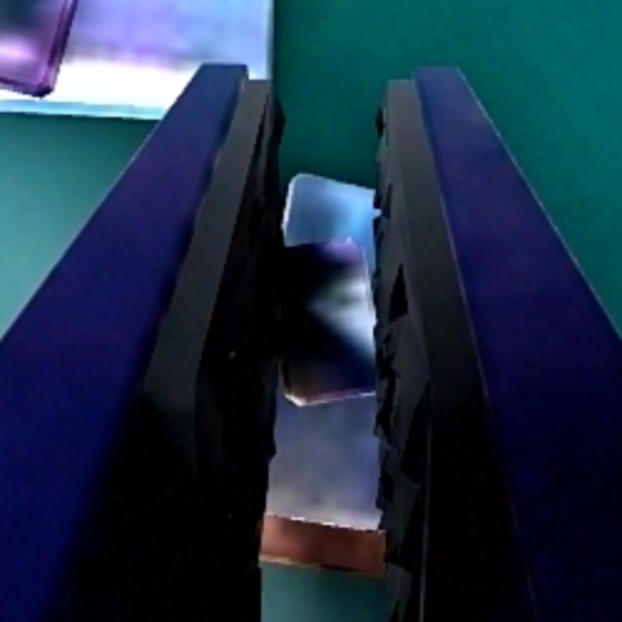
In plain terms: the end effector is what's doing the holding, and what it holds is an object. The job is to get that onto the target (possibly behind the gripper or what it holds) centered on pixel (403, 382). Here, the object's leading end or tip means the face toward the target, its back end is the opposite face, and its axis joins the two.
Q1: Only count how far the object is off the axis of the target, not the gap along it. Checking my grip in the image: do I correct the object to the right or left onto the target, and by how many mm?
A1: Right, 8.2 mm

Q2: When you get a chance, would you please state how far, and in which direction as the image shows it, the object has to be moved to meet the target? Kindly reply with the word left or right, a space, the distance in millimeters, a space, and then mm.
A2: right 8.2 mm

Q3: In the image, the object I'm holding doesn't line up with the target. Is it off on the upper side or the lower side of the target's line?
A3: upper

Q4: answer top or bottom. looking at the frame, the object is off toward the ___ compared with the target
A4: top
